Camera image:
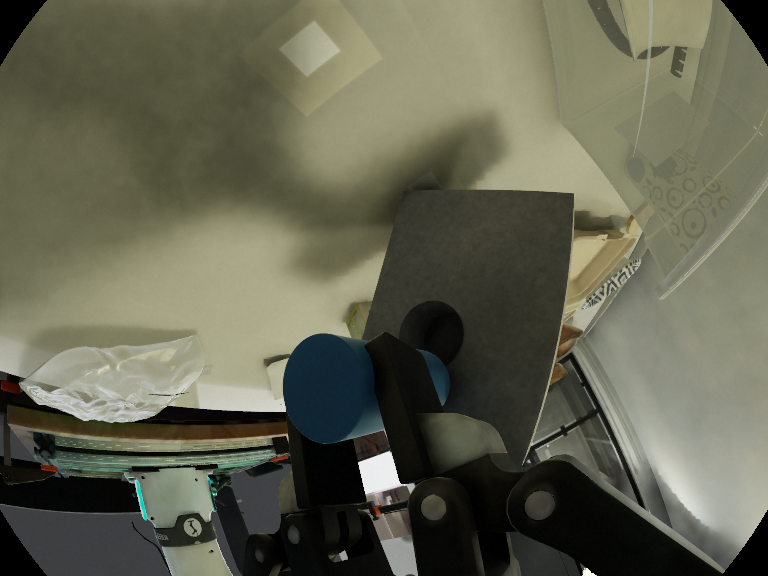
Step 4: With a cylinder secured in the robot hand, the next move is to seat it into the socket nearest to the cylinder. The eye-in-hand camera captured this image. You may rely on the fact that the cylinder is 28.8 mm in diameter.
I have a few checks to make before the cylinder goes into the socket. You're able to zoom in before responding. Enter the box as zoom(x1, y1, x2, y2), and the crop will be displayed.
zoom(250, 250, 560, 560)
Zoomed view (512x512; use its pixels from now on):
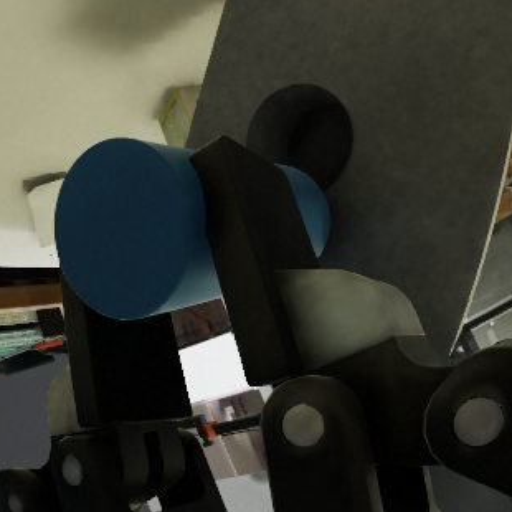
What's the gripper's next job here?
Shift the cylinder 21 mm toward the top of the picture and 1 mm toward the viewer. Then slide it straight in.
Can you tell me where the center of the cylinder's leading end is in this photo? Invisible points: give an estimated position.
[276, 221]
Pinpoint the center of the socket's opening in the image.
[297, 140]
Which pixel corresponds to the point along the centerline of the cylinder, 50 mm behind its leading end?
[149, 228]
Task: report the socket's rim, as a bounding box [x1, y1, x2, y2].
[246, 83, 352, 198]
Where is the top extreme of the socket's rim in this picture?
[305, 83]
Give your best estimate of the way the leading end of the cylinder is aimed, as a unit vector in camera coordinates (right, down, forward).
[0.52, 0.24, 0.82]
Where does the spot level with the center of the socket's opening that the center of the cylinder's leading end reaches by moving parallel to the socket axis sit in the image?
[280, 221]
